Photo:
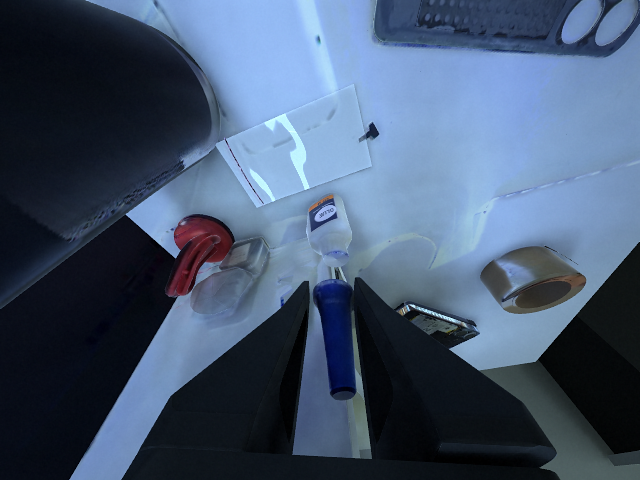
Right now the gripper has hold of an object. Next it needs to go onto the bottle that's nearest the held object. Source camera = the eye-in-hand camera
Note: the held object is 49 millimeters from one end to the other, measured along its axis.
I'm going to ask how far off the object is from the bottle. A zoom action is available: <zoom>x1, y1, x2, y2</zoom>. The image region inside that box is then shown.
<zoom>190, 190, 460, 460</zoom>
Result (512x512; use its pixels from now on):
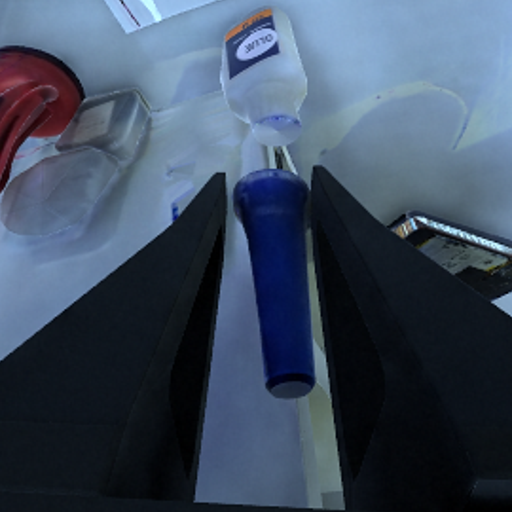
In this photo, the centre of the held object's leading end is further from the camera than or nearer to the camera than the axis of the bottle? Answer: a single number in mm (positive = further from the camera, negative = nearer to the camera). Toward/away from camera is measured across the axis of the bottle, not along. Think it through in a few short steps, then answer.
Leading end at (270, 193), bottle at (277, 131)
Gap along the axis ≈ 30.0 mm
Pushed straight on, it lands at (263, 123)
Its miss has a component of 8.8 px nearer to the camera
Scale that way ≈ 2.01 px/mm
Offset = 8.8 / 2.01 = 4.4 mm
Answer: -4.4
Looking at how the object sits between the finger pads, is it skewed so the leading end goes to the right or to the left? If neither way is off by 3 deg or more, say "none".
left
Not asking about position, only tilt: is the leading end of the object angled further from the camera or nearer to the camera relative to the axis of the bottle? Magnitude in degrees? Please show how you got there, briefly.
Leading end at (270, 193)
30 mm back along its center line: (281, 293)
If it were straight, that would be at (282, 300)
The difference has a component of 5.8 px nearer to the camera
At about 1.91 px/mm, that's 5.8 / 1.91 = 3.0 mm
Its rear end leans asin(3.0 / 30) = 6° that way, so its leading end points further from the camera
Answer: further, 6 deg
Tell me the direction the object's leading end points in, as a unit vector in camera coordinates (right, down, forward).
[-0.03, -0.55, 0.84]
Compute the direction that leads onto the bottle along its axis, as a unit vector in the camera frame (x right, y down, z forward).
[-0.04, -0.63, 0.78]
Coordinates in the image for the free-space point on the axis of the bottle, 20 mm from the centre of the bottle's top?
(283, 174)
